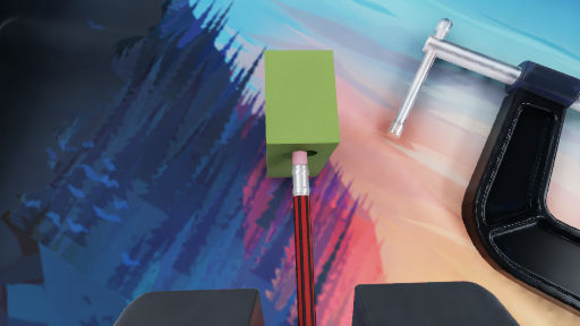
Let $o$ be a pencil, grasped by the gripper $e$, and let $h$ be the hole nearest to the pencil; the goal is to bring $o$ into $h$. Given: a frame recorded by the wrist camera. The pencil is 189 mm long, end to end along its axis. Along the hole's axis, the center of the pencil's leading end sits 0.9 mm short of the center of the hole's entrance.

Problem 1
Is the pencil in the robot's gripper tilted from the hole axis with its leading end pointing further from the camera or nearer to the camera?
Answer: Nearer
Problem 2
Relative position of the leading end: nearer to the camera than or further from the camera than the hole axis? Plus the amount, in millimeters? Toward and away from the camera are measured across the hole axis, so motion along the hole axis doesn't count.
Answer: Nearer, 6.1 mm
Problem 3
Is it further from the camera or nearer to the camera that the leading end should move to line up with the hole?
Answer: Further
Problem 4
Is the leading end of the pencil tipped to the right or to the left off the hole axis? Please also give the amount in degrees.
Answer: 0°
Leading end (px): [299, 152]
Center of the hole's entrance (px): [306, 153]
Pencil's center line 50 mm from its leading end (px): [304, 255]
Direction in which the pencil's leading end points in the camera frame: [-0.04, -0.98, 0.20]
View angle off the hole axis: 74°
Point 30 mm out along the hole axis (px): [309, 211]
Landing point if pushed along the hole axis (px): [299, 150]
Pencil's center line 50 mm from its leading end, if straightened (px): [304, 256]
